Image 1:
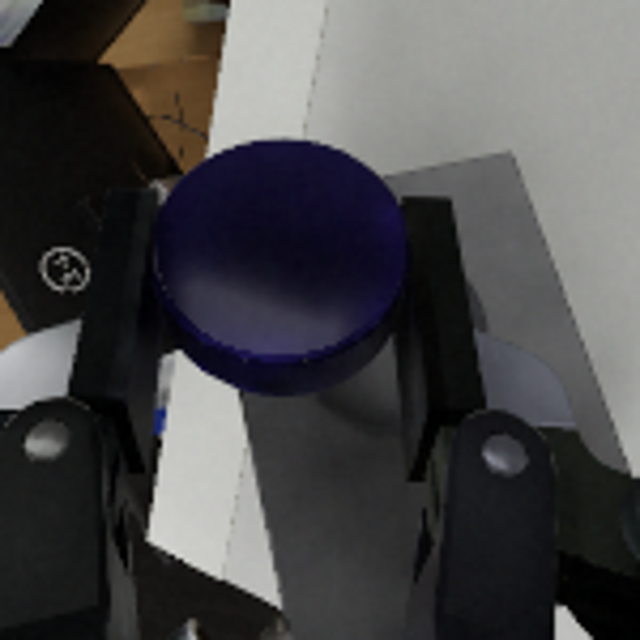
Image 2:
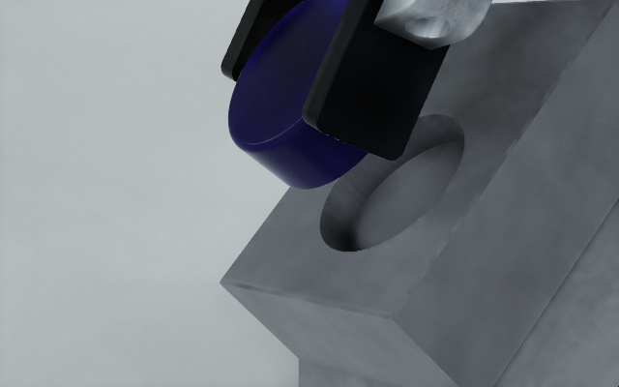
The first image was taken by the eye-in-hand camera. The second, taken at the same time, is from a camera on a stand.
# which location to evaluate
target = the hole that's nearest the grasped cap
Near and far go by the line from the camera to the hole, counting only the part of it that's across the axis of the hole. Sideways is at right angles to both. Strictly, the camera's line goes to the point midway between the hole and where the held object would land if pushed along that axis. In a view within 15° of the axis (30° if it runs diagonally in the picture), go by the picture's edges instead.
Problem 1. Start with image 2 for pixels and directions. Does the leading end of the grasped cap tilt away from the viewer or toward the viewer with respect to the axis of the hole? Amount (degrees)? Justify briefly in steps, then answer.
If it were straight, the grasped cap would be seen about 65° from end-on
It's seen about 62° from end-on
Its tail end leans 65 - 62 = 3° toward the viewer, so its leading end points away from the viewer
=> 3° away
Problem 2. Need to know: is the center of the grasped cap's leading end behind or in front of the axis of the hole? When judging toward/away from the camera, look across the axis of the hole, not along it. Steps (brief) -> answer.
Image 2: leading end at (344, 109), hole at (390, 182)
Image 1: leading end at (280, 282), hole at (388, 329)
Let g be the gap along the axis, d the offset away from image 2's camera, and s the offset to the right in image 2
s ≈ 3.5 mm
In image 2 it looks 18.0 mm out along the axis: 0.88 g + 0.47 d = 18.0
In image 1 it looks -19.2 mm across the axis (right is positive): 0.87 d + 0.49 s = -19.2
Solving: g = 33.3 mm, d = -24.0 mm
=> in front
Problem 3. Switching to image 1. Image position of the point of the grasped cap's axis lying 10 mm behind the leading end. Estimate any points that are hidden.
(280, 255)
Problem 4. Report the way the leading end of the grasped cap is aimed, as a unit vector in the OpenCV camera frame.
[-0.01, 0.51, 0.86]
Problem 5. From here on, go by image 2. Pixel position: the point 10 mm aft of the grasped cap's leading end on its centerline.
(310, 84)
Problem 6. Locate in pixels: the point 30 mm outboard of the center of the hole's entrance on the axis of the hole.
(310, 96)
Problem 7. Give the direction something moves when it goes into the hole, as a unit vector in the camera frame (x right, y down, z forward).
[0.62, 0.64, 0.45]
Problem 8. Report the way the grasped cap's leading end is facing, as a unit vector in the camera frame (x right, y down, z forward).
[0.72, 0.51, 0.48]
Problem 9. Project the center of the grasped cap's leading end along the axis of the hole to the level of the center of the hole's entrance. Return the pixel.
(436, 209)
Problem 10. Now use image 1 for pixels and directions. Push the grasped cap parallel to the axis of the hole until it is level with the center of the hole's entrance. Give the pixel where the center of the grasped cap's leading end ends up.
(275, 325)
